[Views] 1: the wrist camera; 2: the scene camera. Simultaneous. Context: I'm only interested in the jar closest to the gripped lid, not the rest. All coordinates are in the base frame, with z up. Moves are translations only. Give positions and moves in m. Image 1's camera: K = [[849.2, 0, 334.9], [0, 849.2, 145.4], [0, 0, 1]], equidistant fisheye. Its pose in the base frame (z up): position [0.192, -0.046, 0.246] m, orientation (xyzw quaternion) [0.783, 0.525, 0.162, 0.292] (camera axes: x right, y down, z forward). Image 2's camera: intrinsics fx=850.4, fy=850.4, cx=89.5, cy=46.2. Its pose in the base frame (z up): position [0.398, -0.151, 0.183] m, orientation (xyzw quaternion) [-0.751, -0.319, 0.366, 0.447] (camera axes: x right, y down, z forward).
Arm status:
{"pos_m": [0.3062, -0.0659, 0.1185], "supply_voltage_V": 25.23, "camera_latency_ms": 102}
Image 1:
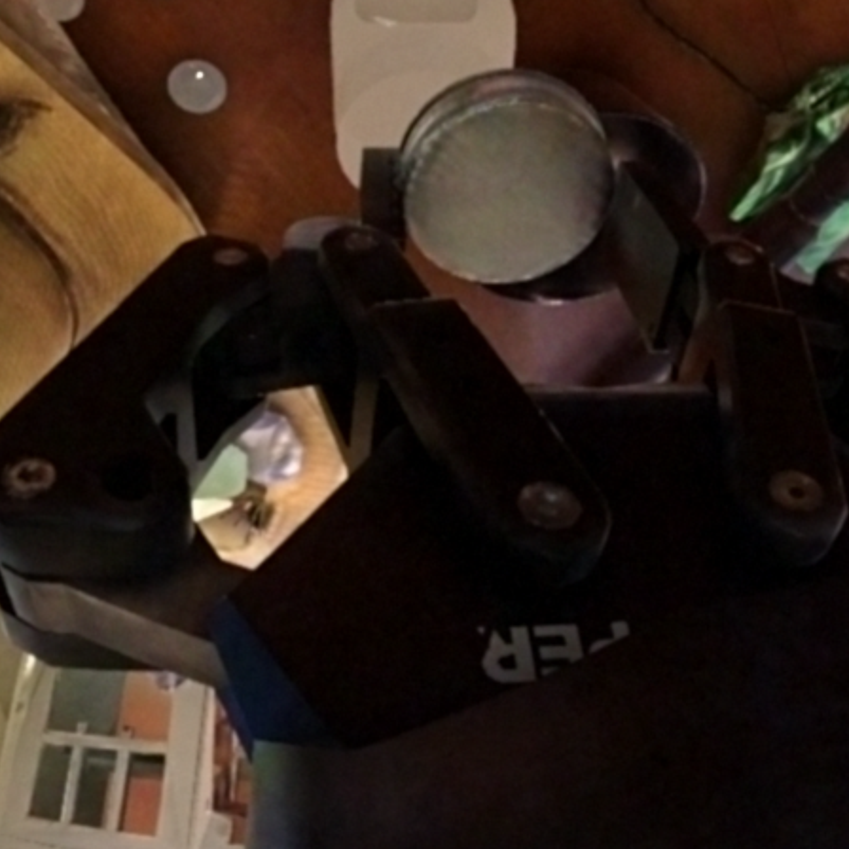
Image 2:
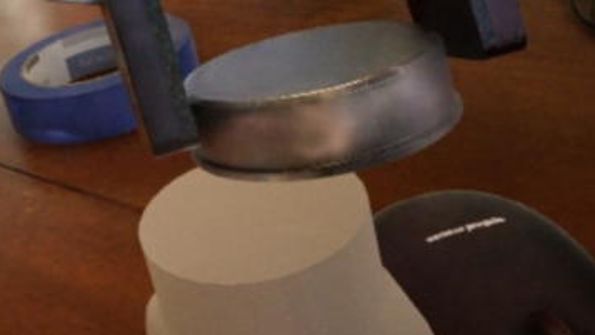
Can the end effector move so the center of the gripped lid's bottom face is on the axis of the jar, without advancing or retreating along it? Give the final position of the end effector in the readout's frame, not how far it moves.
[0.3022, -0.0810, 0.1185]

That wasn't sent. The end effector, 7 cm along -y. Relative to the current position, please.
[0.0000, -0.0700, 0.0000]
